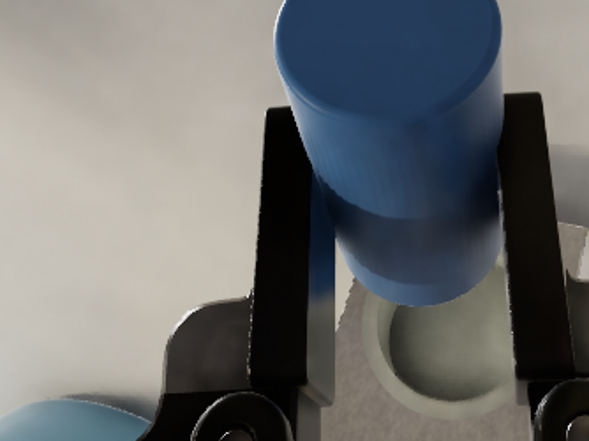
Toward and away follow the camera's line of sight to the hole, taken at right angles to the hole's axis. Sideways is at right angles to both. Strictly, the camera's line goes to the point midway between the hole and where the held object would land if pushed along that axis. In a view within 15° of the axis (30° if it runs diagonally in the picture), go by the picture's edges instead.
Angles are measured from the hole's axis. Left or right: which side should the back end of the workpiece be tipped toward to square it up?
Left
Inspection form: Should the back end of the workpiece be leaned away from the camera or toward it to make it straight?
The back end should be leaned 2.4° away from the camera.
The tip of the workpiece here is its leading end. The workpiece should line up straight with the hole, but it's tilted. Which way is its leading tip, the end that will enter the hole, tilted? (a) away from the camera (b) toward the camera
a
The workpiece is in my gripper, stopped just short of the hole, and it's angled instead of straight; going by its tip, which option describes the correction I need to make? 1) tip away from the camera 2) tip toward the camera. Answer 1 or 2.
2
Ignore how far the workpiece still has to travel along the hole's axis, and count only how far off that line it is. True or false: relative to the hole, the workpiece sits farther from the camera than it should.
True
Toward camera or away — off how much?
7.1 mm away from the camera.
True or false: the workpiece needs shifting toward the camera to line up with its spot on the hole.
True
